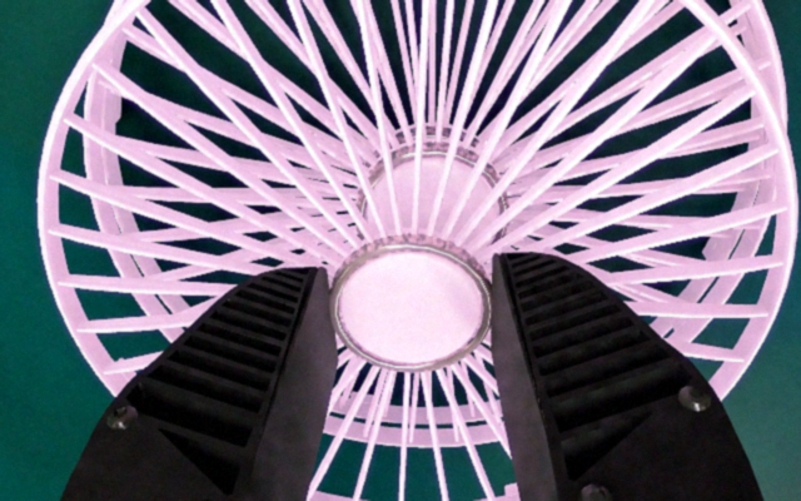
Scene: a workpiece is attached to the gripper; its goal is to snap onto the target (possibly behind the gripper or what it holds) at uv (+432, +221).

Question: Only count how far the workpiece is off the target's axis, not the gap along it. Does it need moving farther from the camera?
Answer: No.

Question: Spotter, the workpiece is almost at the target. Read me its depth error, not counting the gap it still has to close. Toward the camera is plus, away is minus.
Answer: -9.4 mm

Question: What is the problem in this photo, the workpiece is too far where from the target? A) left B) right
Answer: A
